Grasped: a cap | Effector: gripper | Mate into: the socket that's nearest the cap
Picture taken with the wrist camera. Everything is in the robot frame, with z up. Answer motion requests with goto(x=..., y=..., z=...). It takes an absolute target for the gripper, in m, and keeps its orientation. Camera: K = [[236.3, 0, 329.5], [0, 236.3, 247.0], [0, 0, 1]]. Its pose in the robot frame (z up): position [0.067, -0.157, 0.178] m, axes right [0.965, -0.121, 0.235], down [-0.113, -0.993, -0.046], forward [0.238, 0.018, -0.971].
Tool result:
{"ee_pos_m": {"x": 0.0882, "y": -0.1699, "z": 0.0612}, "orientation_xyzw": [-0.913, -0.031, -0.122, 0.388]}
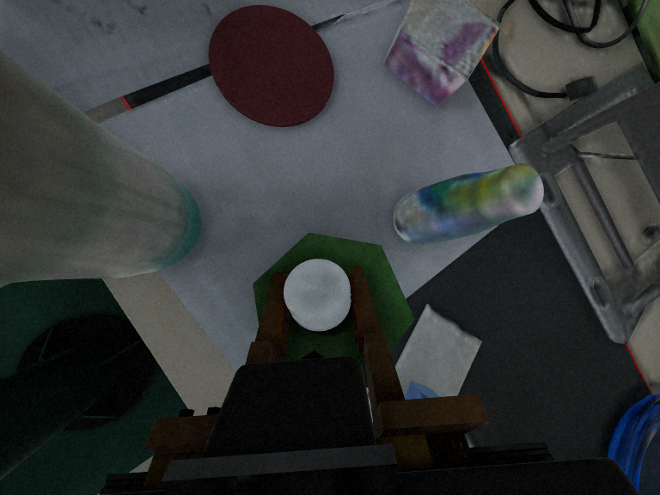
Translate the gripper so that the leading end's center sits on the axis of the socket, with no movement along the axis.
goto(x=0.0922, y=-0.1693, z=0.0619)
